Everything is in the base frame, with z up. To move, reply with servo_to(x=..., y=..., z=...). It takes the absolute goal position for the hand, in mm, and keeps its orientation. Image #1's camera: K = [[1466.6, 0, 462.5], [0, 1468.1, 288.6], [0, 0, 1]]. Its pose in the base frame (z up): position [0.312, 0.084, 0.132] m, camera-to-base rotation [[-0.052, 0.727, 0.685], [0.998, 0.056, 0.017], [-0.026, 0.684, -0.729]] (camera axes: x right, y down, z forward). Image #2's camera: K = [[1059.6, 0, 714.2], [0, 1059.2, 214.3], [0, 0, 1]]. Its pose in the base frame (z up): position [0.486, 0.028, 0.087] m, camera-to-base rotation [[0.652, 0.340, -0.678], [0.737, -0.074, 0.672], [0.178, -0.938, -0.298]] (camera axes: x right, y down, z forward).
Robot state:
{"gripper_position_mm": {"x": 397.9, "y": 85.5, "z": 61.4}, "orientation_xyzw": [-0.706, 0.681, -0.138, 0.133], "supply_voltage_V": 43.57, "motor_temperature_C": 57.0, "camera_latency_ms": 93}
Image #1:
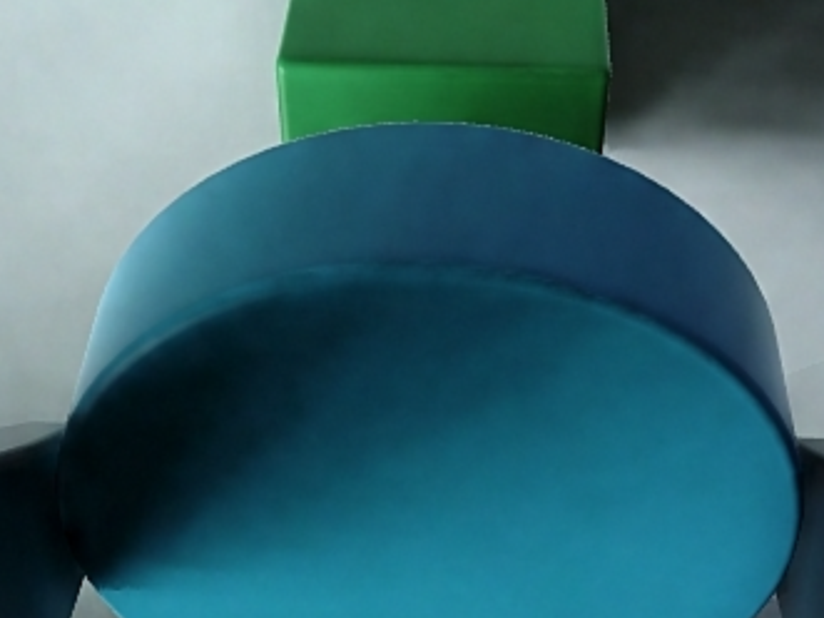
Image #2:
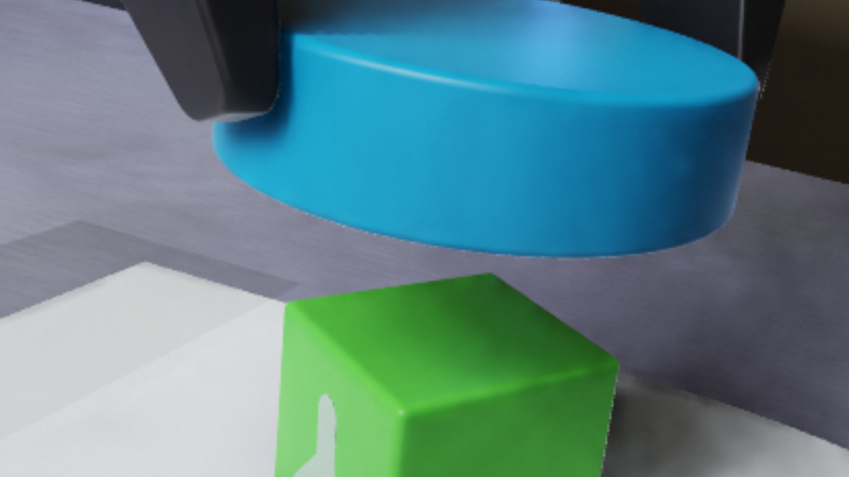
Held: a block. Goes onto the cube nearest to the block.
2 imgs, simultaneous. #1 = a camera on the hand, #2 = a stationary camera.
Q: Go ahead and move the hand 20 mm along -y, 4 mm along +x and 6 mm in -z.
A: servo_to(x=401.9, y=65.5, z=55.4)
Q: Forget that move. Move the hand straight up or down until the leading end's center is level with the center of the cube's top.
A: servo_to(x=397.9, y=85.5, z=41.7)
